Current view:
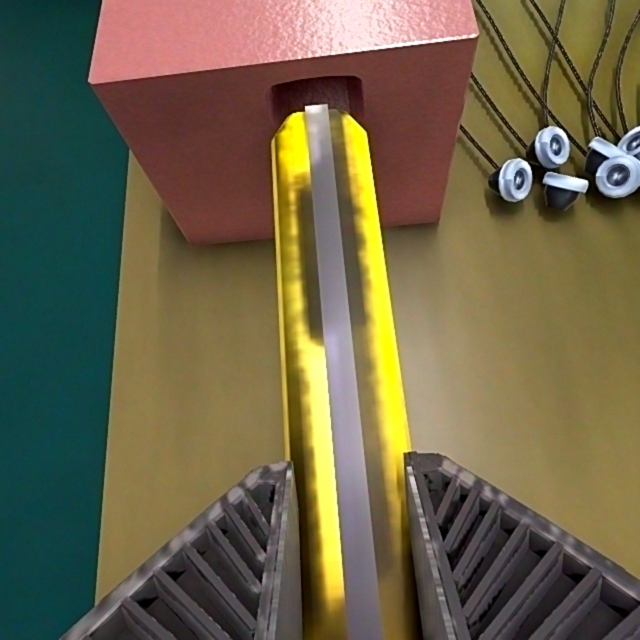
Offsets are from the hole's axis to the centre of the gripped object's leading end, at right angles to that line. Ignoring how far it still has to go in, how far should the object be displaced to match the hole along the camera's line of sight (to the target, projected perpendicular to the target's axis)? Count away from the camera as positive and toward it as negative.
+4.7 mm
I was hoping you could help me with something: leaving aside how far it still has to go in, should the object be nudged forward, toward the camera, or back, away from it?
back
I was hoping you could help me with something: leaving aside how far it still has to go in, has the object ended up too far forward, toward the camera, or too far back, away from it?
forward
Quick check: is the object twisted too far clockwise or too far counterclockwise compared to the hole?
clockwise
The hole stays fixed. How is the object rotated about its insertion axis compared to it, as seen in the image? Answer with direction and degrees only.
clockwise 3 degrees
